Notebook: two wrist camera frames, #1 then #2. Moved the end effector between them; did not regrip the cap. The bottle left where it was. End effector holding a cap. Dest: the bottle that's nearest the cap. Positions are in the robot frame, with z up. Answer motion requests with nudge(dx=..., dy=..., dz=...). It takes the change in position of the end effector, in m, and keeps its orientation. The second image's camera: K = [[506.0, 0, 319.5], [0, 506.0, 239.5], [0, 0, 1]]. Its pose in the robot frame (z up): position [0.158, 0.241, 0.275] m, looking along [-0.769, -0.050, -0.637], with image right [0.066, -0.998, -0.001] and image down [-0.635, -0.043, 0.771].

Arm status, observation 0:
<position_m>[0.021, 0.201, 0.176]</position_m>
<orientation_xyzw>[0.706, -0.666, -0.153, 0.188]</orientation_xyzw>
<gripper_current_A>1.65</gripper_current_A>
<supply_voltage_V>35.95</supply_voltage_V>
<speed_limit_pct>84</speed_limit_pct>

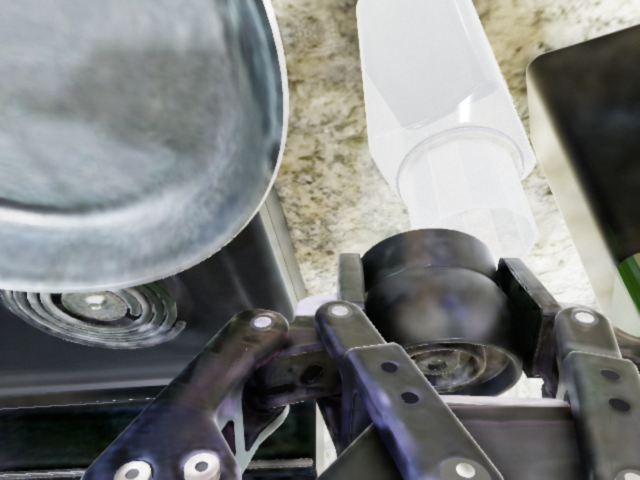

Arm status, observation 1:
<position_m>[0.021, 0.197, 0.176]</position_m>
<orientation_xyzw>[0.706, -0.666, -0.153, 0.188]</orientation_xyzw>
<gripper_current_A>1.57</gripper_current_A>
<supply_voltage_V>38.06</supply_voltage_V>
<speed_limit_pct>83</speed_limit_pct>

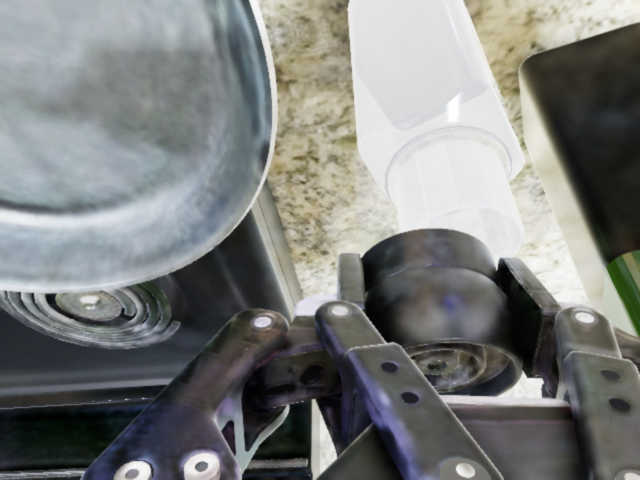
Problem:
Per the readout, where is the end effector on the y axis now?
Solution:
0.197
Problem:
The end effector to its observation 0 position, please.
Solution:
nudge(dx=0.000, dy=0.004, dz=0.000)
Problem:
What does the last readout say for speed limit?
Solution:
83%
